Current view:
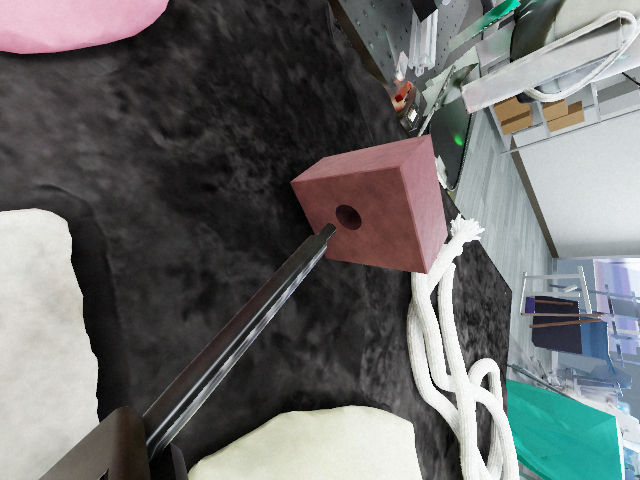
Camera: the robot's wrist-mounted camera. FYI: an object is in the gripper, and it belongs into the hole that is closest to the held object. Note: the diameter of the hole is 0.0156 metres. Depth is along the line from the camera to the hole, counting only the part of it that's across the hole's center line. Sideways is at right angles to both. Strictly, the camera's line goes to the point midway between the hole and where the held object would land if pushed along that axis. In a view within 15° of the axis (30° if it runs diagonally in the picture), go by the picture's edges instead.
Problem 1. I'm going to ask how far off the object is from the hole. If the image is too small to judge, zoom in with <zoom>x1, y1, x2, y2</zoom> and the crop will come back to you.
<zoom>270, 170, 380, 280</zoom>
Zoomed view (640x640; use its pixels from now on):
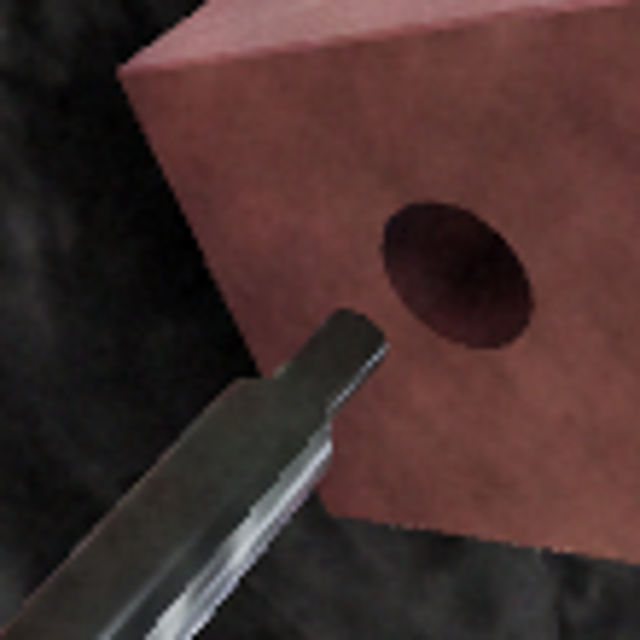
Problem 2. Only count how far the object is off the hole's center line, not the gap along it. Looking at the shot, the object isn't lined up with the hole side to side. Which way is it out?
Left
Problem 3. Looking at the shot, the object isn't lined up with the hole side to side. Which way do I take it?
Right
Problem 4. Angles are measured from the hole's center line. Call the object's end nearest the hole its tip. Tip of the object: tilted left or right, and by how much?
Left by 2°
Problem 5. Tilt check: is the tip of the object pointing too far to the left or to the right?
left
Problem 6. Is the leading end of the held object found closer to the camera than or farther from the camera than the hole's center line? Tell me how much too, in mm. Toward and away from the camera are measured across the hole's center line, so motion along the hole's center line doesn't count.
0.7 mm closer
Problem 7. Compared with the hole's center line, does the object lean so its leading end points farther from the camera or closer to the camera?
farther
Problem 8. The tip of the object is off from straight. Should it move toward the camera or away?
toward
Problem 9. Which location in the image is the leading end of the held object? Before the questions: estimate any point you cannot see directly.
(355, 339)
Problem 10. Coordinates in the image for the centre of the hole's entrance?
(454, 277)
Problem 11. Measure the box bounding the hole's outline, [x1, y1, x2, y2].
[380, 201, 533, 349]
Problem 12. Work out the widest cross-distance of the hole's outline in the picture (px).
177
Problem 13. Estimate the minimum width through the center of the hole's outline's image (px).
118
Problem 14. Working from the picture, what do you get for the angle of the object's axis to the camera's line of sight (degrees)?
46
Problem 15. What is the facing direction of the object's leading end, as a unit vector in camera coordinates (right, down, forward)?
[0.50, -0.57, 0.65]
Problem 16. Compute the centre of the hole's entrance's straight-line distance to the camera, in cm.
13.0 cm
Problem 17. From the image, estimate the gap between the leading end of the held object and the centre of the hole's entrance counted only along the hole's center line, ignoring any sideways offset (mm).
13.1
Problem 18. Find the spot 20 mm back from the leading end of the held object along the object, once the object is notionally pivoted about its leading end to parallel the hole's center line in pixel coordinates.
(207, 490)
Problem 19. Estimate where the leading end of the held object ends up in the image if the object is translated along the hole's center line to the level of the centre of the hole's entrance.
(437, 254)
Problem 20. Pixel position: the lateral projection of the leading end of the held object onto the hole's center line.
(373, 363)
